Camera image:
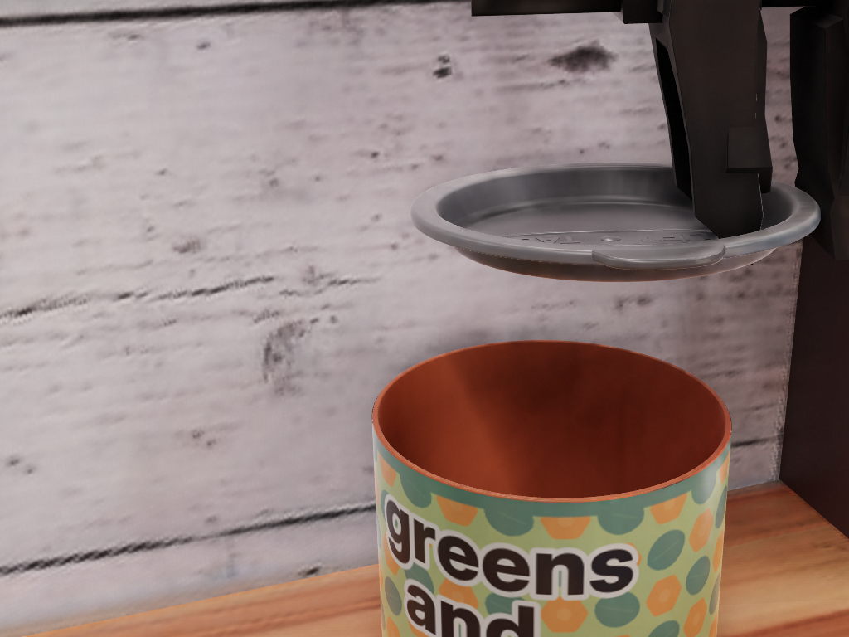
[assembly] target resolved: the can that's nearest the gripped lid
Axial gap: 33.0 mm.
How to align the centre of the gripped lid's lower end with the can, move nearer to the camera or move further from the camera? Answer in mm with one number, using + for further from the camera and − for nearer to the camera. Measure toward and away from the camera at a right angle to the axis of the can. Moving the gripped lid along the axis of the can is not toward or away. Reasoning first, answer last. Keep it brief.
Bottom at (610, 241), can at (550, 410)
Gap along the axis ≈ 33.0 mm
Pushed straight in, it lands at (603, 421)
Its miss has a component of 8.6 px nearer to the camera
Scale that way ≈ 2.56 px/mm
Offset = 8.6 / 2.56 = 3.4 mm
So: 3.4
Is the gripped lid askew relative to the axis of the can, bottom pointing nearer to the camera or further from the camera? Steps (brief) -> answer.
If it were straight, the gripped lid would be seen about 71° from end-on
It's seen about 76° from end-on
Its top leans 76 - 71 = 5° further from the camera, so its bottom points nearer to the camera
So: Nearer
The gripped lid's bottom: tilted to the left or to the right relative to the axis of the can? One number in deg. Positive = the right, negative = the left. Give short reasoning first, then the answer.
Bottom at (610, 241)
10 mm back along its center line: (611, 181)
If it were straight, that would be at (613, 183)
The difference has a component of 1.5 px to the left
At about 6.23 px/mm, that's 1.5 / 6.23 = 0.2 mm
Its top leans asin(0.2 / 10) = 1° that way, so its bottom points to the right
So: 1
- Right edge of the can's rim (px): (726, 417)
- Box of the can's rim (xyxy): [379, 341, 724, 497]
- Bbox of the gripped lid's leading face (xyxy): [447, 205, 779, 287]
